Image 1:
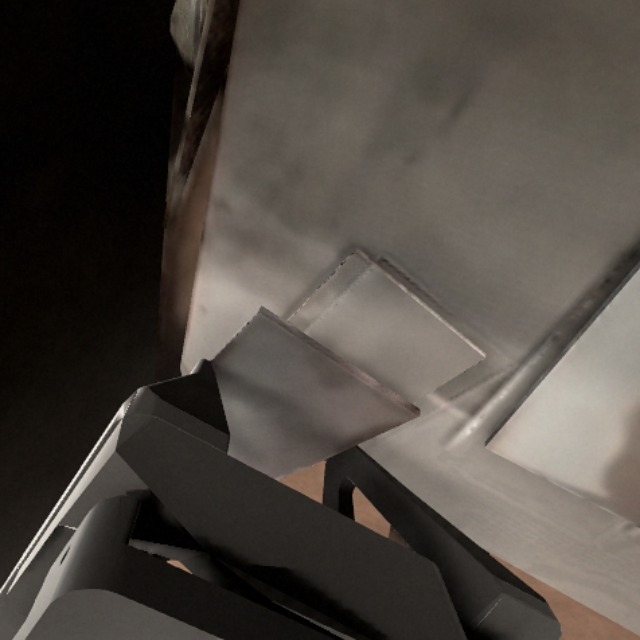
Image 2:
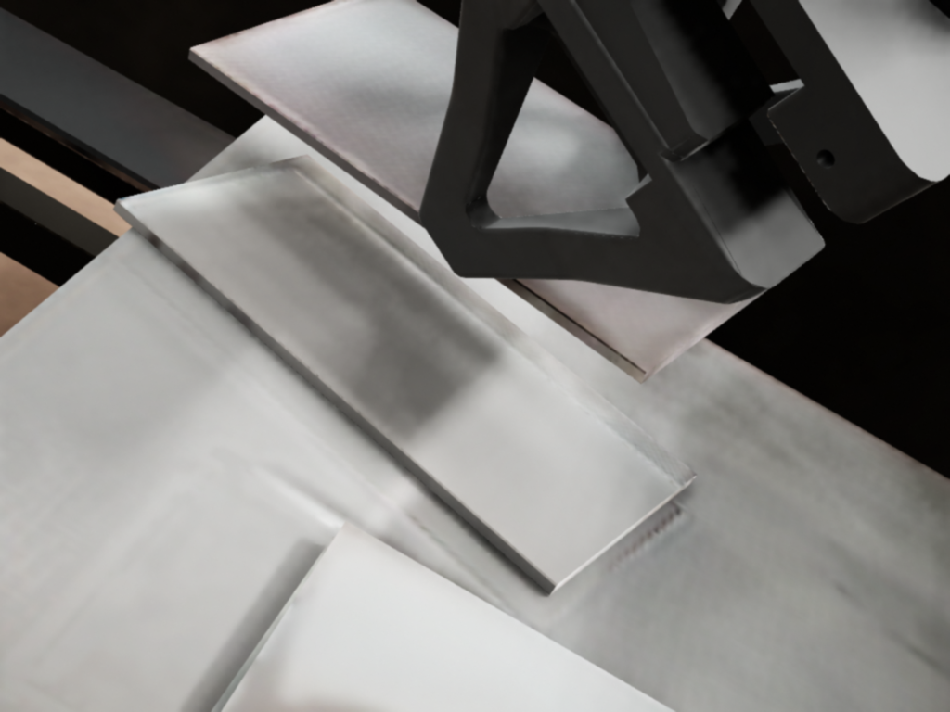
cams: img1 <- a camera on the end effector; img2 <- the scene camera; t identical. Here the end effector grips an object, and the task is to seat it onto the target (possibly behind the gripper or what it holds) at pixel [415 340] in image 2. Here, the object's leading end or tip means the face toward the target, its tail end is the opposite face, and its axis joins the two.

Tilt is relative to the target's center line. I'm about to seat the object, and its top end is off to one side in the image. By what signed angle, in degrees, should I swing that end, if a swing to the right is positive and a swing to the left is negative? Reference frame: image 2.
9°

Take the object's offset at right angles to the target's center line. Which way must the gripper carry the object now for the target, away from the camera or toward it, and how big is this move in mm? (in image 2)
Toward the camera, 18.8 mm.

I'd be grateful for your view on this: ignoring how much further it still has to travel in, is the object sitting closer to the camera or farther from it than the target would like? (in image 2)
farther

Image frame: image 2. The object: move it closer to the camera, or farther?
Closer

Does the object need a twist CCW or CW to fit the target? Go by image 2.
It needs a 2° twist CCW.

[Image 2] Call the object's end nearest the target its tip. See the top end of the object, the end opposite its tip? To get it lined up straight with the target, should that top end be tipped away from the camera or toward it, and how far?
Away from the camera, 9 degrees.

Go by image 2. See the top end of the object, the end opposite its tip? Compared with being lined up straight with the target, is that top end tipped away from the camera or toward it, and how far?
Toward the camera, 9 degrees.
